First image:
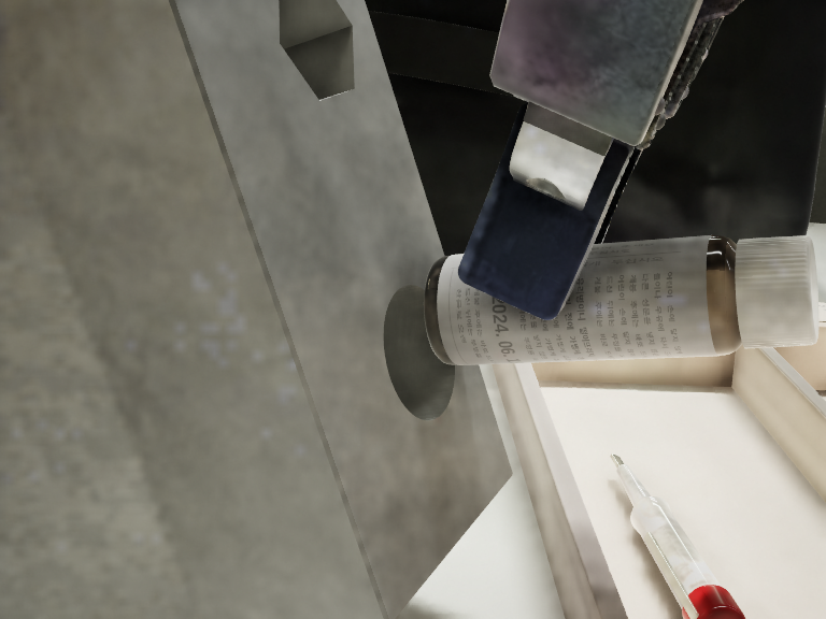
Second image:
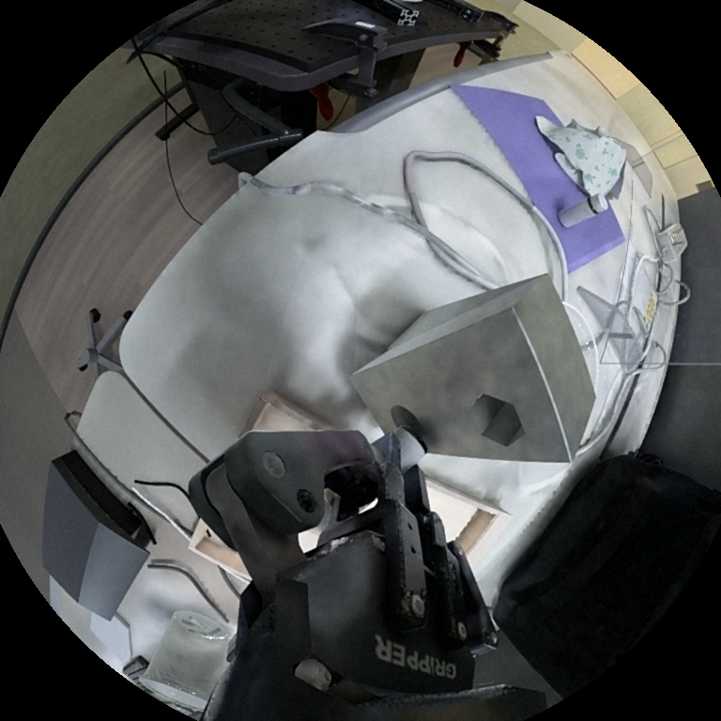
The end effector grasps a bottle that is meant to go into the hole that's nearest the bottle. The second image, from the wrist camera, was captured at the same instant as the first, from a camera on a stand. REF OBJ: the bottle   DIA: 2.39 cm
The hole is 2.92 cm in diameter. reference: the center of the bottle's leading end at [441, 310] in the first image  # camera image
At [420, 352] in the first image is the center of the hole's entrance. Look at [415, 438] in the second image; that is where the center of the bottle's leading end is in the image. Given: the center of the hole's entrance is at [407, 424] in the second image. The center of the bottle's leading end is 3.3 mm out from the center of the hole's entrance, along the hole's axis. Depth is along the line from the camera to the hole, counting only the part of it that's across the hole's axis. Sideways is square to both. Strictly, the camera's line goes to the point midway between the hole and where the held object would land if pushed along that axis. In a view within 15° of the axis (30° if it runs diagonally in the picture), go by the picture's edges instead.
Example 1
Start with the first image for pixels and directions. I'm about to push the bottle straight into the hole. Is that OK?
Not yet. Swing the bottle's rear end 7° toward the top of the picture and 7° to the near side, pivoting on its leading end. Shift the bottle 8.0 mm toward the bottom of the picture and 6.2 mm to the near side. Then guide it straight in.
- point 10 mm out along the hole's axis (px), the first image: [461, 345]
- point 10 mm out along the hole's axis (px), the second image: [395, 433]
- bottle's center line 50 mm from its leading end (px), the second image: [352, 493]
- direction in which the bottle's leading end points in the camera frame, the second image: [0.76, -0.57, 0.31]
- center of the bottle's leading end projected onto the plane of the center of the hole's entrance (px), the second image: [418, 434]
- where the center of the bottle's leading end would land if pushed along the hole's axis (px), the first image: [428, 313]
